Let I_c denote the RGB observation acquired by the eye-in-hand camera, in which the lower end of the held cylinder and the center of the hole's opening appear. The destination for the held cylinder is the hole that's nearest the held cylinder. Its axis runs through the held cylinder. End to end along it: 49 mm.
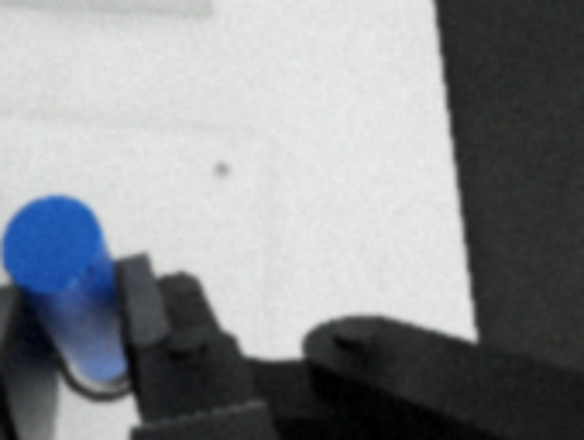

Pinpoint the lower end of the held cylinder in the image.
(101, 341)

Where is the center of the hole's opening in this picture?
(105, 349)

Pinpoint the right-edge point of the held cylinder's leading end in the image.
(139, 340)

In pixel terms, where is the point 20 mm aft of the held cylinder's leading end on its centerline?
(84, 307)

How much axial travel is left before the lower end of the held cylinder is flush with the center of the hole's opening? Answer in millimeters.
Can't tell exactly when looking along the axis: probably 0 to 13 mm. A look from the side would settle it.

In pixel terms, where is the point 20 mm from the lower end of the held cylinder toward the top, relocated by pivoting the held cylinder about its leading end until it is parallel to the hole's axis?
(90, 319)

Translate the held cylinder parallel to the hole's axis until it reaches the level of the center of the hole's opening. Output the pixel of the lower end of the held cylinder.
(106, 350)

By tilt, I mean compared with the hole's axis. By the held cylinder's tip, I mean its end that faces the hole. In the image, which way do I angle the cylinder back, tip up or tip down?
Tip up

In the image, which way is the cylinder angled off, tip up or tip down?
Tip down

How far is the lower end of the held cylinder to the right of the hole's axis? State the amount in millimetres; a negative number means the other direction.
0.2

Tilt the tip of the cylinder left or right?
Left

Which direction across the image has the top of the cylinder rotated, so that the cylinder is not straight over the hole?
Left
